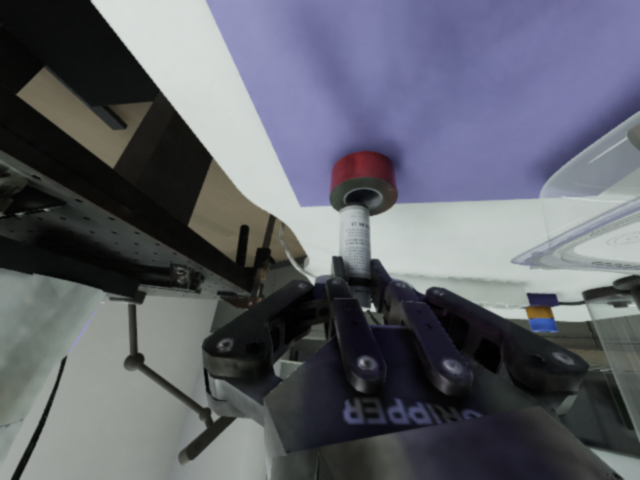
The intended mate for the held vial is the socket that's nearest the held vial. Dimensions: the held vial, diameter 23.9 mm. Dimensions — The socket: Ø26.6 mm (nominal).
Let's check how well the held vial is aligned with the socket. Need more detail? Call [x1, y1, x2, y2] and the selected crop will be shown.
[310, 150, 480, 320]
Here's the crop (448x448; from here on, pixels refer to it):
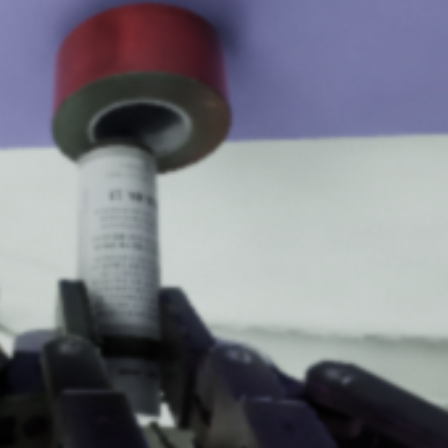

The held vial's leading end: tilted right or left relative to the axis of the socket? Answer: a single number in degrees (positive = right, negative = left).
-1

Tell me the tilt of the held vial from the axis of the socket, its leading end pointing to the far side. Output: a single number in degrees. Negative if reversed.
-3

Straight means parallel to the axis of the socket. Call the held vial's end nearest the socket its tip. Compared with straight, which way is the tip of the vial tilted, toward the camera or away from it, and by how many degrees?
Toward the camera, 3°

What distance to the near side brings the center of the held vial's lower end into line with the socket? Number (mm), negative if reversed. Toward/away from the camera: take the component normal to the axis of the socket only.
+9.4

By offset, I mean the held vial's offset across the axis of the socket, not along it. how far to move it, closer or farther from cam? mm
closer, 9.4 mm

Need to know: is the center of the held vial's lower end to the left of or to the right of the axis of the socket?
left

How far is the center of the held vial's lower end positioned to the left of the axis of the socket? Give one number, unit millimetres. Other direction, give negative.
+6.8
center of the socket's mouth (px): [139, 131]
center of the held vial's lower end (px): [116, 155]
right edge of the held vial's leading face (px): [155, 153]
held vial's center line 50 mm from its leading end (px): [118, 312]
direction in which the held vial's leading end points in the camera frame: [0.05, -0.93, 0.37]
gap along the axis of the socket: 1.8 mm
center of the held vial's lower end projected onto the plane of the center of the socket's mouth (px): [116, 150]
